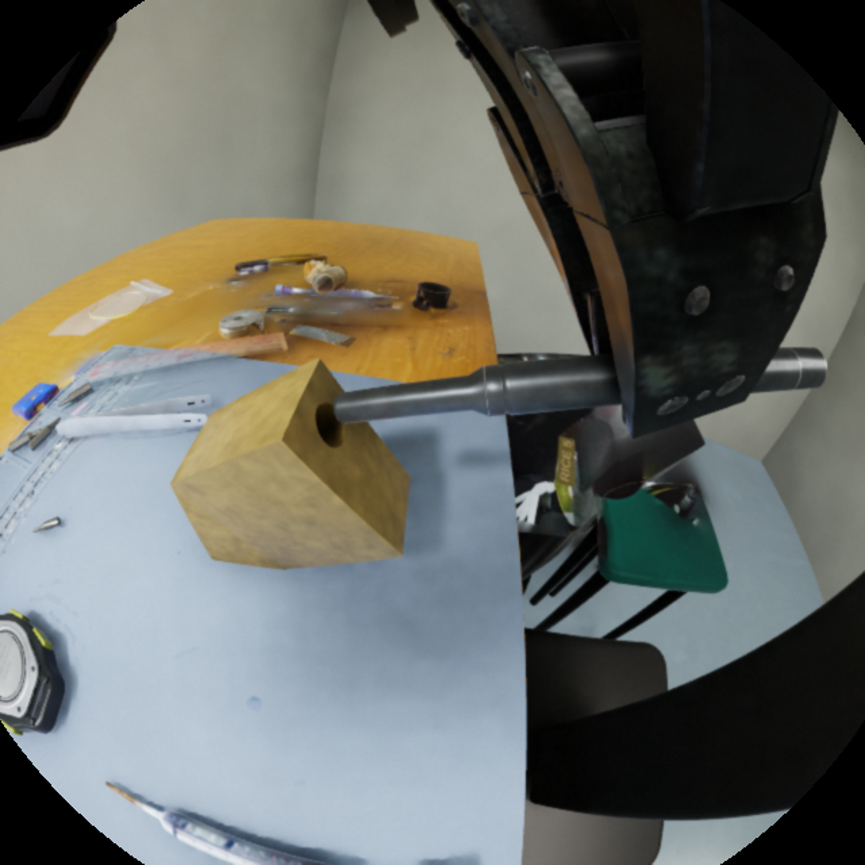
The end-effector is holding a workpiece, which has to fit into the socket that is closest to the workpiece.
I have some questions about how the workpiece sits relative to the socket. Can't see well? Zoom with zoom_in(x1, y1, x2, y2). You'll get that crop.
zoom_in(220, 250, 530, 560)
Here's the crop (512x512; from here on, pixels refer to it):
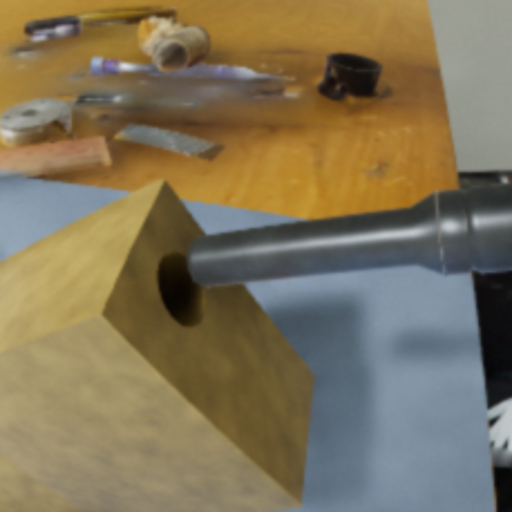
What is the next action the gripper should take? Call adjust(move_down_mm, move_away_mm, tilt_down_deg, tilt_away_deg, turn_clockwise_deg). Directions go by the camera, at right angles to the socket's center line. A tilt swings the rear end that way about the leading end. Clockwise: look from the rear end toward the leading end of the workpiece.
adjust(2.7, 3.1, -12, -6, 0)
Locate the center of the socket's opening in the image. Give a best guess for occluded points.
(182, 289)
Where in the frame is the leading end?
(196, 262)
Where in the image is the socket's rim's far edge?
(202, 281)
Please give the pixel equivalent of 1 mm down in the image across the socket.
7.2
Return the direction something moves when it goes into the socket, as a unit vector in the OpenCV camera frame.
[-0.91, 0.27, 0.32]
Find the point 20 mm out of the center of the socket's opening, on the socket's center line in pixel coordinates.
(310, 244)
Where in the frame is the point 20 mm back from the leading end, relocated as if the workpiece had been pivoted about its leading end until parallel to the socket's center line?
(335, 212)
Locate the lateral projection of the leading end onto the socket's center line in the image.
(214, 278)
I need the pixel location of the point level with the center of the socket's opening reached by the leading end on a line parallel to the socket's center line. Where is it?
(164, 274)
